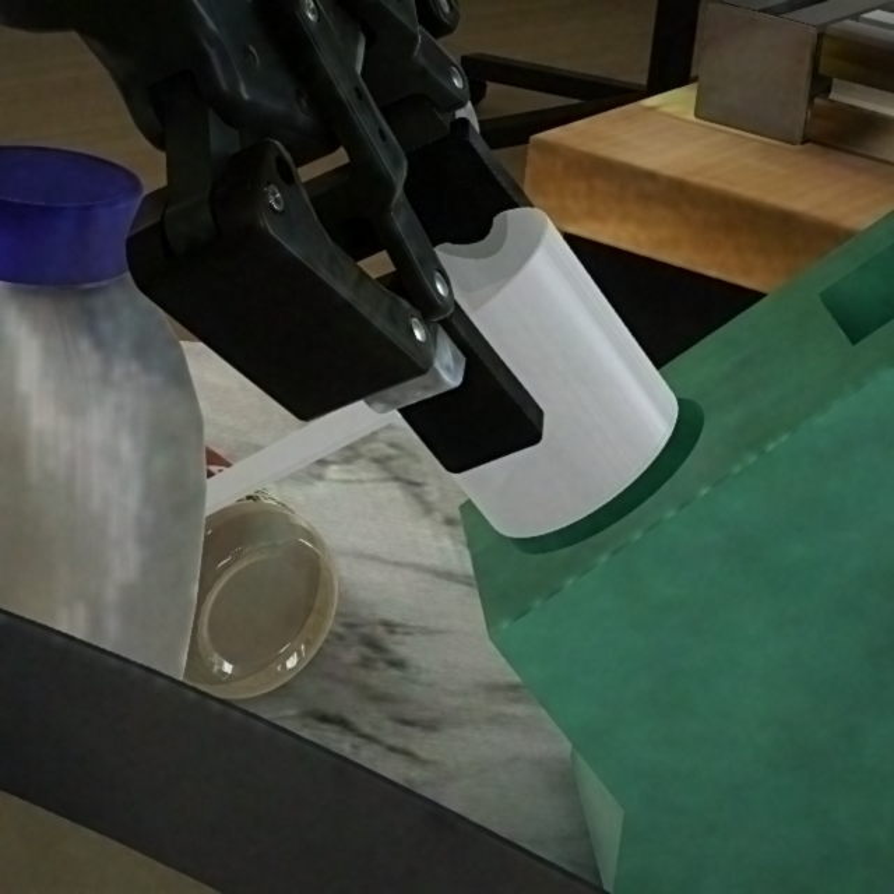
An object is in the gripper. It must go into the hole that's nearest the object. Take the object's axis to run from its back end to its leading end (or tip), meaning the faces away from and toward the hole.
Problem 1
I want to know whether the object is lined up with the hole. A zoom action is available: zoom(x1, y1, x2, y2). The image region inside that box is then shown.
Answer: zoom(350, 150, 830, 630)
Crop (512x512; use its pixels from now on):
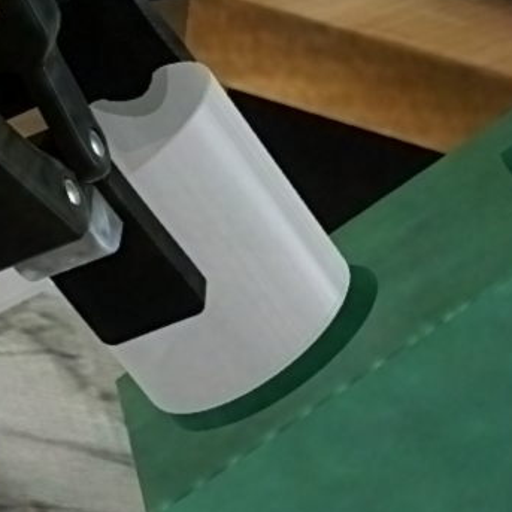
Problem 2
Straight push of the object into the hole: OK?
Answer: Not yet. Shift the object 1.9 mm right and 5.7 mm to the near side. Then slide it straight in.
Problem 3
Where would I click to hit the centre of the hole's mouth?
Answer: [272, 346]
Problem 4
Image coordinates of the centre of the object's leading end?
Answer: [251, 335]
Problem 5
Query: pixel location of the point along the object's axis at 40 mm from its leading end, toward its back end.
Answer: [133, 177]
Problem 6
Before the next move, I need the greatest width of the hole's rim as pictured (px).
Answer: 249 px
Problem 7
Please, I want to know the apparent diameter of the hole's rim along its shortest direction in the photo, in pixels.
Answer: 92 px
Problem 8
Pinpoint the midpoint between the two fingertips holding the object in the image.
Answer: [170, 226]
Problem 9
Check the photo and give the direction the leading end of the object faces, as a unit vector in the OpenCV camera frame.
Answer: [0.56, 0.74, 0.37]
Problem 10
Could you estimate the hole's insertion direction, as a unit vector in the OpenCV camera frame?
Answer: [0.57, 0.74, 0.35]
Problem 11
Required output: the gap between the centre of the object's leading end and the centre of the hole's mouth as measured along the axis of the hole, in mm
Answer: 2.1 mm
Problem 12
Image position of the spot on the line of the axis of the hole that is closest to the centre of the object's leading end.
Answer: [266, 338]
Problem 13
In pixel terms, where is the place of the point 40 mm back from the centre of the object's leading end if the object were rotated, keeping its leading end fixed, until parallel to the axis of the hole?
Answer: [132, 176]
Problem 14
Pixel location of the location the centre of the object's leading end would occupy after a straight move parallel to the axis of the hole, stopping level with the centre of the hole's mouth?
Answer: [257, 343]
